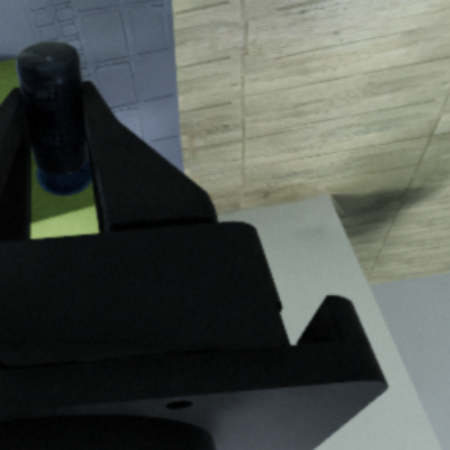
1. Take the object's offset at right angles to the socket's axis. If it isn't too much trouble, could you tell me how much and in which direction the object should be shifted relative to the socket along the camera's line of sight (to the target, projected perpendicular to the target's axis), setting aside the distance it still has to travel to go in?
11 mm away from the camera
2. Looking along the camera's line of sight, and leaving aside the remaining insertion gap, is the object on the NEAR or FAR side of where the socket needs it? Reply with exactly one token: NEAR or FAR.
NEAR
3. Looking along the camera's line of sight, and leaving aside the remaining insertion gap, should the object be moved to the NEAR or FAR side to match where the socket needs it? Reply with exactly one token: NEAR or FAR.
FAR
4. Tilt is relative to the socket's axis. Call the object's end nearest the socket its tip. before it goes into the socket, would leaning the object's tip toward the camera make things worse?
yes
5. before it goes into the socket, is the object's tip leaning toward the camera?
yes
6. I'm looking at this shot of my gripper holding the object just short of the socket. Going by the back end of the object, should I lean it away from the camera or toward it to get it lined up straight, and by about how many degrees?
Toward the camera, 11°
